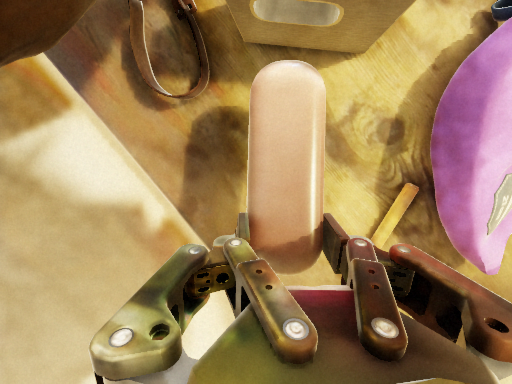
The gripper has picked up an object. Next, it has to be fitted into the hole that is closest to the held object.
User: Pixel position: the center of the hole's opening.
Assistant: x=295, y=12
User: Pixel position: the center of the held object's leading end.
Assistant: x=288, y=65
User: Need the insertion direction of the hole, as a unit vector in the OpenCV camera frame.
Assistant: [0.12, -0.96, -0.23]
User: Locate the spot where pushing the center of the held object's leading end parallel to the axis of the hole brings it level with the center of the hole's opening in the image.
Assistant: x=295, y=14
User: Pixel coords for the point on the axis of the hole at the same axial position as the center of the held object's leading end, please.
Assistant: x=288, y=64
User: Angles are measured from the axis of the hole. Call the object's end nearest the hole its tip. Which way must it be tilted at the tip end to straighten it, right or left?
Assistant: right
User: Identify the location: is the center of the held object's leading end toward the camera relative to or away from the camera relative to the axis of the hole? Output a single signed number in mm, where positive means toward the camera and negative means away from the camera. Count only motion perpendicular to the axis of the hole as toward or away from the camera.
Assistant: -1.9
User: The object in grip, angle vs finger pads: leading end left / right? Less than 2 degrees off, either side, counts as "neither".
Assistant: neither
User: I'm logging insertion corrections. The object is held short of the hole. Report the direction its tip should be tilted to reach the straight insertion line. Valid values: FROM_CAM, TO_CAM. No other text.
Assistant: TO_CAM
